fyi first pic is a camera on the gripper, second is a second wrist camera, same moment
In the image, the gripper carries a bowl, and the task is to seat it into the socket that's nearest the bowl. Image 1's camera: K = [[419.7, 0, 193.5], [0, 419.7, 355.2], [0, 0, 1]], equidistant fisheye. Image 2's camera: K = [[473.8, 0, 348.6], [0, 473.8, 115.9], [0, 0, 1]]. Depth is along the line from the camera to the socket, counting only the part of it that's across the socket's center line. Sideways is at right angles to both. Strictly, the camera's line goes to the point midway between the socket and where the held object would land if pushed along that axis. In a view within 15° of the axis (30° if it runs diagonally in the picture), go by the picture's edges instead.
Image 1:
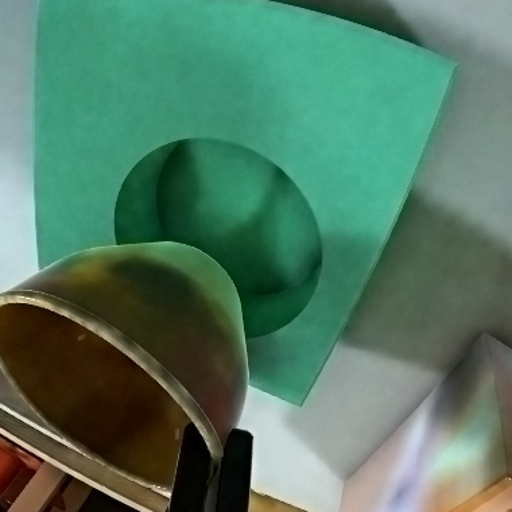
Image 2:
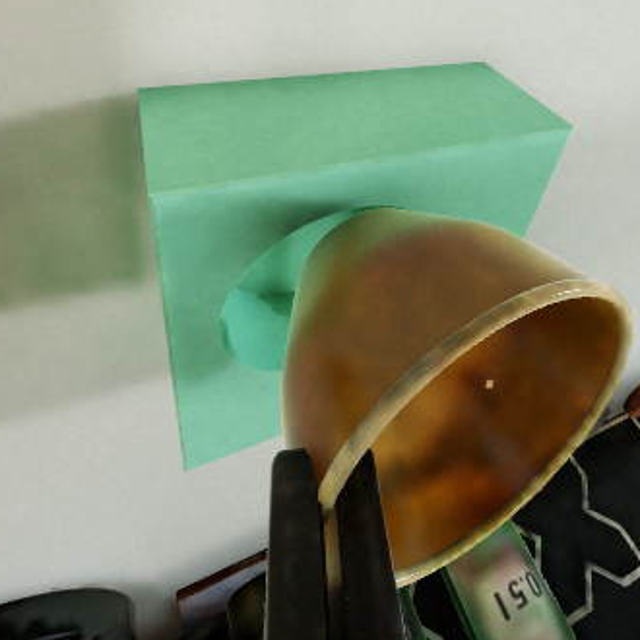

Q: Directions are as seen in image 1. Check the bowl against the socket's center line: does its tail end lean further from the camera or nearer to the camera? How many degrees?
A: 8.8° further
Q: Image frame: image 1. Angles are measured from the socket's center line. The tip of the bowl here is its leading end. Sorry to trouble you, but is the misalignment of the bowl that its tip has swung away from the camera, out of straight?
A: No
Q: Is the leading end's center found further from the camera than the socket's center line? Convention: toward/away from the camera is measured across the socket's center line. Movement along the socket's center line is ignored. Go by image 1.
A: yes
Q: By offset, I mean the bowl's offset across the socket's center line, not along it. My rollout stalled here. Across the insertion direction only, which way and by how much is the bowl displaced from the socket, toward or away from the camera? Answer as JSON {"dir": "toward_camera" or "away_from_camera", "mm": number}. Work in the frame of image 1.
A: {"dir": "away_from_camera", "mm": 15}
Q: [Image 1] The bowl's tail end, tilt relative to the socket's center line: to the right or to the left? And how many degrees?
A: 0.5° left
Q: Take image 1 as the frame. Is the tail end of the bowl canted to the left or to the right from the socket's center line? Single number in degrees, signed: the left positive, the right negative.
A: 0.5
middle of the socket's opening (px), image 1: [209, 248]
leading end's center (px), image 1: [188, 290]
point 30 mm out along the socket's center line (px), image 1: [164, 300]
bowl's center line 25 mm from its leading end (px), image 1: [144, 342]
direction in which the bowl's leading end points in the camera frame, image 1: [0.48, -0.67, 0.57]
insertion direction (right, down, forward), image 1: [0.40, -0.61, 0.69]
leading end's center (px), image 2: [359, 264]
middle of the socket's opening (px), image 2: [338, 295]
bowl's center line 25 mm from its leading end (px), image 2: [413, 337]
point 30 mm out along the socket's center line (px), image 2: [385, 398]
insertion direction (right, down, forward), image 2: [-0.38, -0.52, 0.76]
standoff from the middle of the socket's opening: 3 mm
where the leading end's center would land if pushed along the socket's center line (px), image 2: [354, 256]
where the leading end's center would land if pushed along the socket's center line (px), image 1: [192, 285]
